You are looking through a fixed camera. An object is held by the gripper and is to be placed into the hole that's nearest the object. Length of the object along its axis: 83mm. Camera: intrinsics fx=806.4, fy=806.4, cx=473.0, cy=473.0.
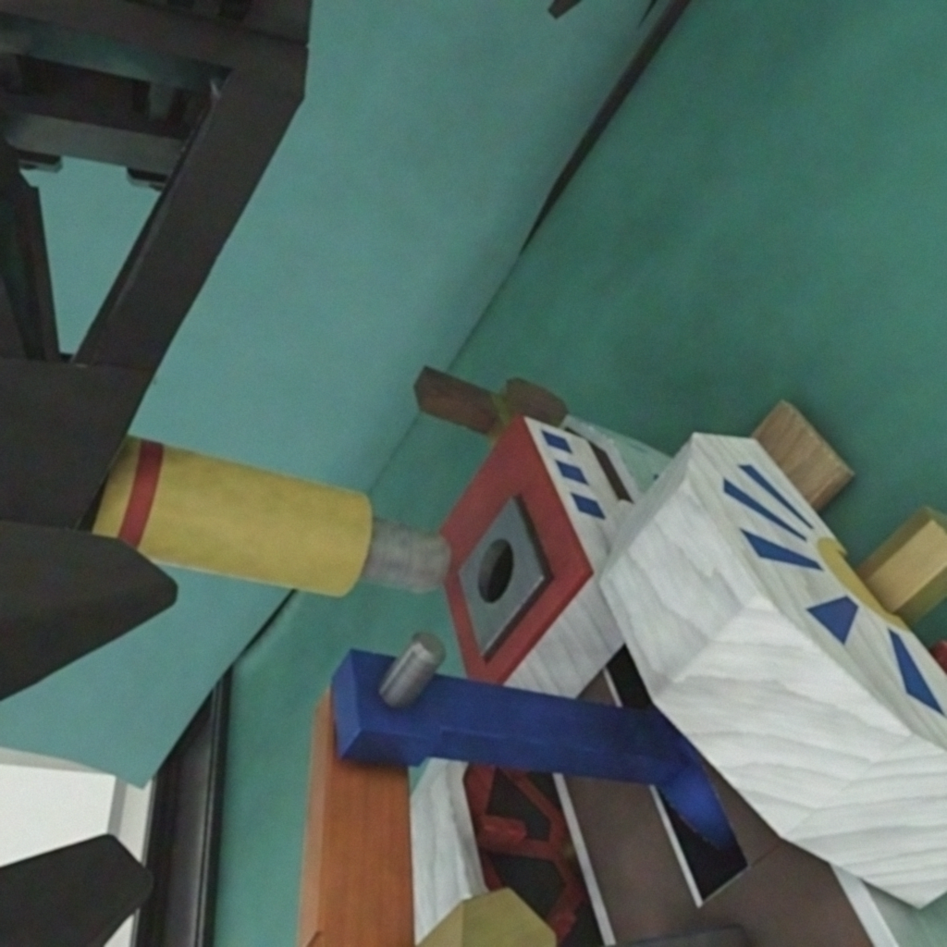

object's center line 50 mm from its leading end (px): x=211, y=513
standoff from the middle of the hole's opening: 11.8 mm
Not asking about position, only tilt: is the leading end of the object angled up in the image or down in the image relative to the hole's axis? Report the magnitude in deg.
up, 2°
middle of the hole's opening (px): x=495, y=570
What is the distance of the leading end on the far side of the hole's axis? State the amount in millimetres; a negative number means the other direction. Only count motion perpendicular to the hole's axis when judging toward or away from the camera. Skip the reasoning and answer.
4.9
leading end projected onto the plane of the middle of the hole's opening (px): x=482, y=575
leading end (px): x=437, y=563
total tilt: 2°
